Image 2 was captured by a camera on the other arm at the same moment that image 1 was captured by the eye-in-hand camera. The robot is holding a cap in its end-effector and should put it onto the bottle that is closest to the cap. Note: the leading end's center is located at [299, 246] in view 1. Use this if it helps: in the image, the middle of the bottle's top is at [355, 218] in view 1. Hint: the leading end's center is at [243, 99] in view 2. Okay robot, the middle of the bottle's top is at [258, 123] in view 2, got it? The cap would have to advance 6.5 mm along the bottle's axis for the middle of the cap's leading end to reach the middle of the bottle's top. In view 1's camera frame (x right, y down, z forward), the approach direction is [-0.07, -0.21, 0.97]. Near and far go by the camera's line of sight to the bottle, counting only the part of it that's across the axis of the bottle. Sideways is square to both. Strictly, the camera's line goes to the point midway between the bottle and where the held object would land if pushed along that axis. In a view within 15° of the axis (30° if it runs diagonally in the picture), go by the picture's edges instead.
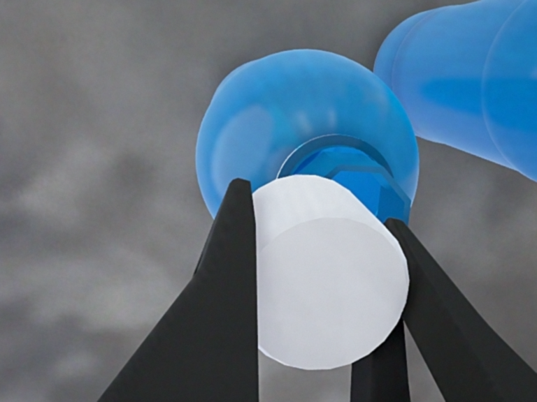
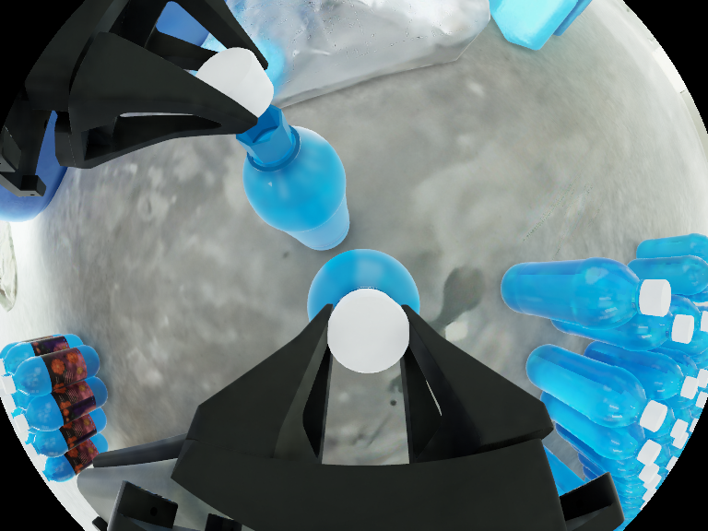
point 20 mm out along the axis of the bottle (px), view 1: [378, 244]
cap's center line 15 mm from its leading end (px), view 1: [315, 275]
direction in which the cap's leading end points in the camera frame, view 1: [-0.14, -0.28, 0.95]
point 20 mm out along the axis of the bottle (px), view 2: [243, 99]
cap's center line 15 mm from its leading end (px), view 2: [229, 83]
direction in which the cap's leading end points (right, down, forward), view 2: [0.06, -0.05, 1.00]
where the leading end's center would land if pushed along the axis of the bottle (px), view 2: [248, 106]
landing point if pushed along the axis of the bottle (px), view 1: [296, 237]
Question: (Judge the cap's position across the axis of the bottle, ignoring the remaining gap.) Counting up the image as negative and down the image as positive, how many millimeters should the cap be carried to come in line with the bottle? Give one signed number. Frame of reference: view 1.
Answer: -4.0 mm
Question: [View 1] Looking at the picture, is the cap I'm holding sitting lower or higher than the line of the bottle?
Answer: lower
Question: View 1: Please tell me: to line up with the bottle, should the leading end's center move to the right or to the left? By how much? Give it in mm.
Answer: 13.0 mm right
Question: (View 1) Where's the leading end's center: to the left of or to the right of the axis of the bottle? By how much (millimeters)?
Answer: 13.0 mm left
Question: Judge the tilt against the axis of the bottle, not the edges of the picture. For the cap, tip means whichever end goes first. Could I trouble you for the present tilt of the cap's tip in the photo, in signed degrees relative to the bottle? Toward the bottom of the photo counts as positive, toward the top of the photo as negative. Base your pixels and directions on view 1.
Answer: -4°
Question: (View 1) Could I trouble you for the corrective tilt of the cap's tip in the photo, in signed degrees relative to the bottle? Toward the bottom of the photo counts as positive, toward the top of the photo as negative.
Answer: +4°
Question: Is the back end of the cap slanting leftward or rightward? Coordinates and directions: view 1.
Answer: It slants rightward.
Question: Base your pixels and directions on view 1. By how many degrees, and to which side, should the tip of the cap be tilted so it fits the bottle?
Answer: 4° to the right
